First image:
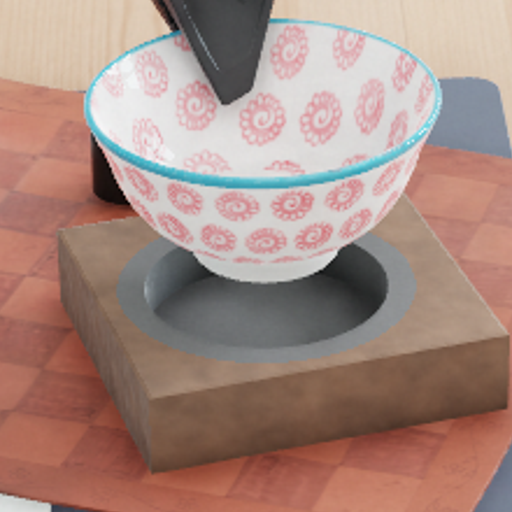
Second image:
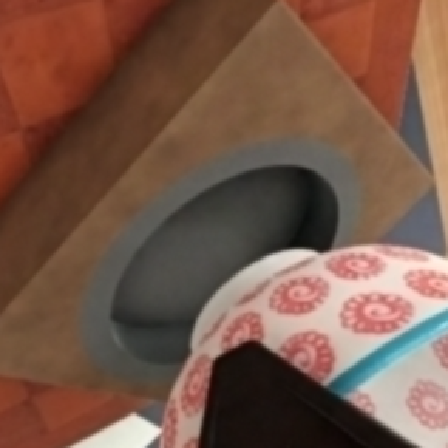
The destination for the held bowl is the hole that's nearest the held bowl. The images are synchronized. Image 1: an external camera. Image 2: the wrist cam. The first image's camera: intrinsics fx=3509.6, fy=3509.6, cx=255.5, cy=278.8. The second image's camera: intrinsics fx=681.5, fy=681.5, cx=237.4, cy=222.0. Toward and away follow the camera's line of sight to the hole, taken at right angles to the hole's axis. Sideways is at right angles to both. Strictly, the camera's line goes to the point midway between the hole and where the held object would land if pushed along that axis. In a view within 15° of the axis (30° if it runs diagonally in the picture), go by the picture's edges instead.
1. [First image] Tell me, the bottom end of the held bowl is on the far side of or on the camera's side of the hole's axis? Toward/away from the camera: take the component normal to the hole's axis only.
camera's side
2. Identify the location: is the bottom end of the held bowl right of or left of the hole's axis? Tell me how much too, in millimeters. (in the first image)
0 mm
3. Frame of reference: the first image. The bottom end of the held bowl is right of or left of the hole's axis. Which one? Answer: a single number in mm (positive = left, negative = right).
0
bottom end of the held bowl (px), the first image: (266, 247)
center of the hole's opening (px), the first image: (266, 285)
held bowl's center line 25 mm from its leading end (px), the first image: (264, 183)
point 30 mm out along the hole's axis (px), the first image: (264, 209)
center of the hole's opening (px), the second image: (232, 273)
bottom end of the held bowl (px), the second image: (261, 308)
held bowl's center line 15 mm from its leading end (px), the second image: (287, 344)
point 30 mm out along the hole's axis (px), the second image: (284, 340)
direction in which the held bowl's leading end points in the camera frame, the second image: [-0.51, -0.63, 0.59]
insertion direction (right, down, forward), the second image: [-0.52, -0.62, 0.59]
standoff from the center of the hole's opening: 16 mm
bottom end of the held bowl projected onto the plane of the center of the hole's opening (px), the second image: (234, 274)
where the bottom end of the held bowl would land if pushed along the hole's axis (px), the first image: (267, 287)
